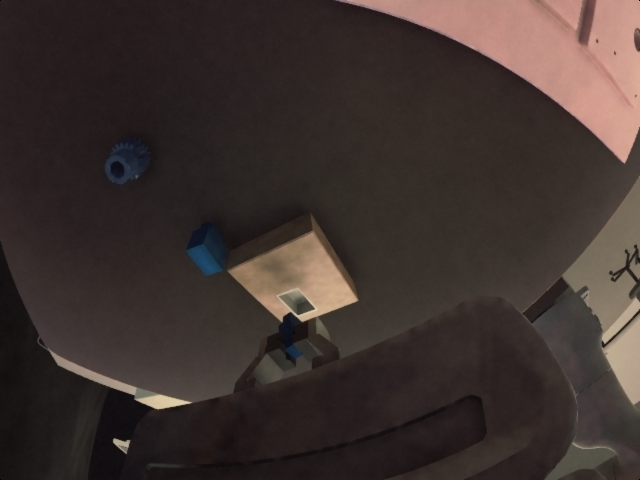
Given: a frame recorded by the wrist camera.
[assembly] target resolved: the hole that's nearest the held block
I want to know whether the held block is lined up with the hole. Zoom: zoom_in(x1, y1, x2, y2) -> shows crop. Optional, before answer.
zoom_in(260, 270, 370, 380)
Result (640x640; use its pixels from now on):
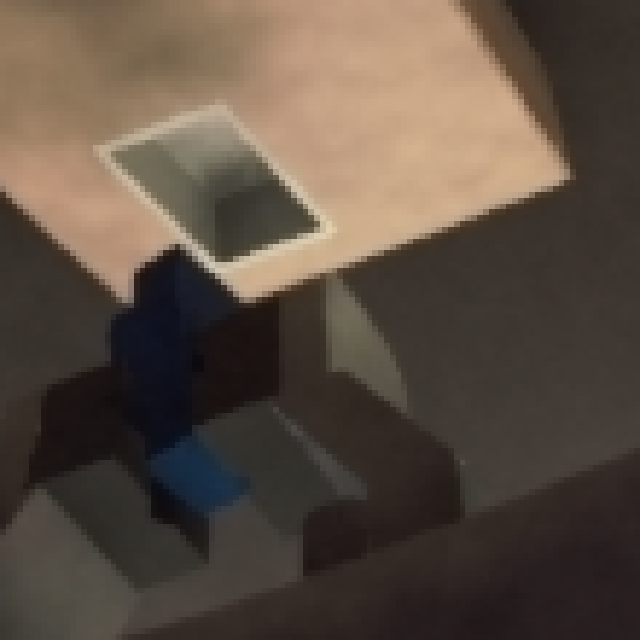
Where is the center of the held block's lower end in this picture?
(211, 305)
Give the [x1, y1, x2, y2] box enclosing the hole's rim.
[107, 109, 324, 266]
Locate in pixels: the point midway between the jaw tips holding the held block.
(205, 370)
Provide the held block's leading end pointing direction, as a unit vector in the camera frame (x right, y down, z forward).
[-0.05, -0.38, 0.93]
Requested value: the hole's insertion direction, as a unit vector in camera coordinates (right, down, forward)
[-0.11, -0.63, 0.77]
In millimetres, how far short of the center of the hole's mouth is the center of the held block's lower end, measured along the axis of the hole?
17.4 mm
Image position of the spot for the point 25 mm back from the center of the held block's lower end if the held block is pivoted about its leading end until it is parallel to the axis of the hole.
(225, 507)
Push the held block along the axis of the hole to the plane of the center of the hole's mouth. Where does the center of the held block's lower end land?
(203, 182)
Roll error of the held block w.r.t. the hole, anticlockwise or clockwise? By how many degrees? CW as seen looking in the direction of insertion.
Anticlockwise, 12.3°
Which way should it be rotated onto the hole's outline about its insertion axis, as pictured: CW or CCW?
CW
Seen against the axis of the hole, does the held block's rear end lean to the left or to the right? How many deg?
Left, 3.4°
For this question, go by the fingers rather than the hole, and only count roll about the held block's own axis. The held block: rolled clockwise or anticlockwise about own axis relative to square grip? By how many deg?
Anticlockwise, 12.4°
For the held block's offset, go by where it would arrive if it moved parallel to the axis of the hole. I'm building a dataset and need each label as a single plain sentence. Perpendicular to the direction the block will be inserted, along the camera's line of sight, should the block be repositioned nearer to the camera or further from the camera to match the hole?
It should be repositioned further from the camera.
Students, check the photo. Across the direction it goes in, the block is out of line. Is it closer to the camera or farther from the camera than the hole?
Closer
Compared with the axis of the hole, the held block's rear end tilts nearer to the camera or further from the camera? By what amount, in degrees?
Nearer, 16.8°
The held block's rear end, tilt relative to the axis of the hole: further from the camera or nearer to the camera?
Nearer
